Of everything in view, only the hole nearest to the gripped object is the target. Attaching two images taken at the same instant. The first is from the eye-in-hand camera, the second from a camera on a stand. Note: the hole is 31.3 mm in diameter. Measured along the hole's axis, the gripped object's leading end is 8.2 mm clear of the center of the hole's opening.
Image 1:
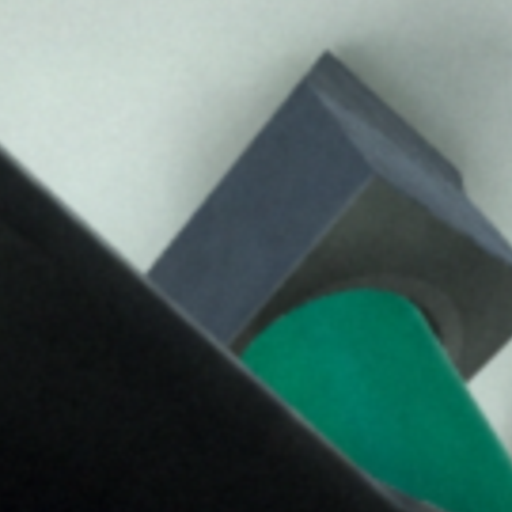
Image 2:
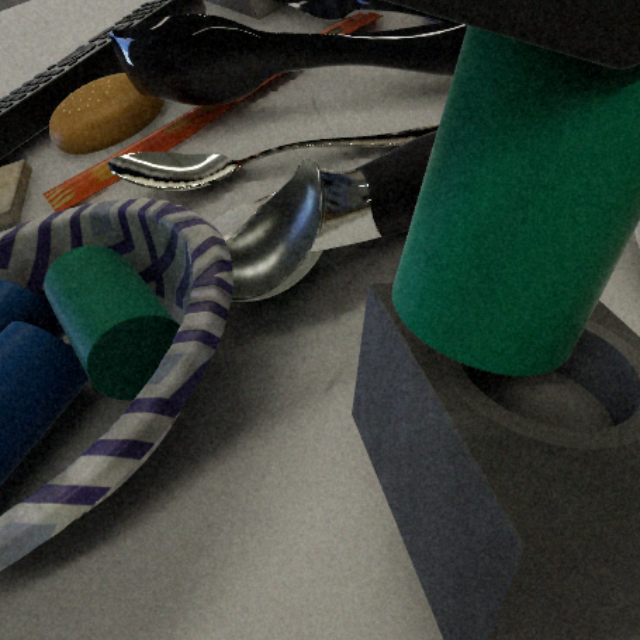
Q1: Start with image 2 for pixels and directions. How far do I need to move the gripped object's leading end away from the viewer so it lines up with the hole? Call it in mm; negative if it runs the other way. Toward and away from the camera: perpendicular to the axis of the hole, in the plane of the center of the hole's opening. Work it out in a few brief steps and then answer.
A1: Image 2: leading end at x=482, y=315, hole at x=549, y=363
Image 1: leading end at x=330, y=365, hole at x=354, y=371
Let g be the gap along the axis, d the offset away from image 2's camera, and s the offset to the right in image 2
s ≈ -12.5 mm
In image 2 it looks 3.7 mm out along the axis: 0.83 g + 0.55 d + 0.04 s = 3.7
In image 1 it looks -2.6 mm across the axis (right is positive): 0.99 d - 0.17 s = -2.6
Solving: g = 8.2 mm, d = -4.8 mm
So: 4.8

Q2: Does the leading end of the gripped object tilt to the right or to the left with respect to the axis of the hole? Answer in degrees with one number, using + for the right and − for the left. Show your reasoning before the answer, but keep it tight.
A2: Leading end at x=482, y=315
30 mm back along its center line: x=556, y=129
If it were straight, that would be at x=532, y=123
The difference has a component of 24.4 px to the right
At about 7.75 px/mm, that's 24.4 / 7.75 = 3.1 mm
Its back end leans asin(3.1 / 30) = 6° that way, so its leading end points to the left
So: -6

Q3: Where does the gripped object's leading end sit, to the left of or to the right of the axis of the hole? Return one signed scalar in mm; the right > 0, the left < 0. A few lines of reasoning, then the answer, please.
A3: Leading end at x=482, y=315, hole at x=549, y=363
Gap along the axis ≈ 8.2 mm
Pushed straight in, it lands at x=471, y=356
Its miss has a component of 76.3 px to the left
Scale that way ≈ 6.1 px/mm
Offset = 76.3 / 6.1 = 12.5 mm
So: -12.5
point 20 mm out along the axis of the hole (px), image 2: x=586, y=258
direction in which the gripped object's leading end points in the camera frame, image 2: [-0.27, 0.80, 0.53]
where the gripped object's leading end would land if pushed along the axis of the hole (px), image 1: x=312, y=327

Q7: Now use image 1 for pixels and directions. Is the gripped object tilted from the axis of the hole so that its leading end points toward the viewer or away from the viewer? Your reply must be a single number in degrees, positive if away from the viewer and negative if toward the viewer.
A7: -6
